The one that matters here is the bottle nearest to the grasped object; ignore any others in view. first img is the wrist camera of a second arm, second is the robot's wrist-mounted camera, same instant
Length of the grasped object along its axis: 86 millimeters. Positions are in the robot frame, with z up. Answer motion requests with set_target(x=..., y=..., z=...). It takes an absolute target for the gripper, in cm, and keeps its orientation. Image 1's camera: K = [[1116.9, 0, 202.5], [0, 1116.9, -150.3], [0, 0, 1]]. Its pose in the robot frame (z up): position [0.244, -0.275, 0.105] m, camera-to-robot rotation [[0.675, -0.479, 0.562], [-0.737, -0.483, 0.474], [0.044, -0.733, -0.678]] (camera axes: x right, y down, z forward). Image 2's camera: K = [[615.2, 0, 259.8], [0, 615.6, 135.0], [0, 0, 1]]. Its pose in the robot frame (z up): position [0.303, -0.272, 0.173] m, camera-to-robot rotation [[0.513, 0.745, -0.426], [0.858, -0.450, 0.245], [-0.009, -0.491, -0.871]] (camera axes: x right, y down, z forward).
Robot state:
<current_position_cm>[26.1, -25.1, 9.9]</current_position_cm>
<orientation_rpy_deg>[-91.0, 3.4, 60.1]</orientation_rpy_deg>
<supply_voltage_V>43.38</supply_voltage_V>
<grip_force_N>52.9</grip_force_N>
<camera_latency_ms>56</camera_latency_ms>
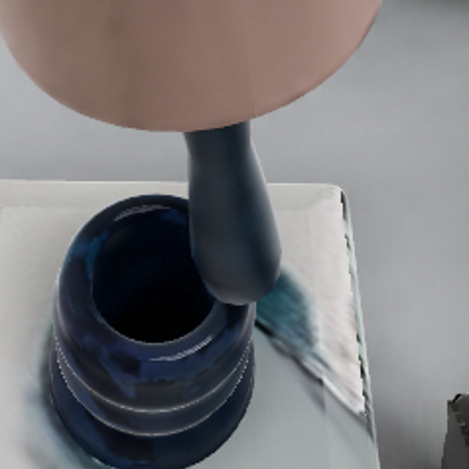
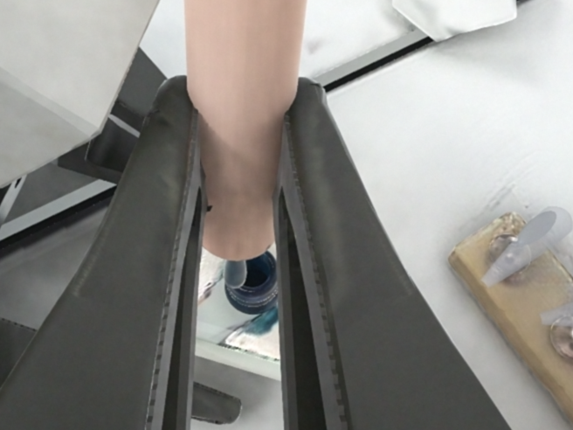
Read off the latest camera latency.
56 ms

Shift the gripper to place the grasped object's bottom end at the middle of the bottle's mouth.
set_target(x=26.0, y=-24.6, z=9.4)

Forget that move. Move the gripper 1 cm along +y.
set_target(x=26.1, y=-24.1, z=9.9)
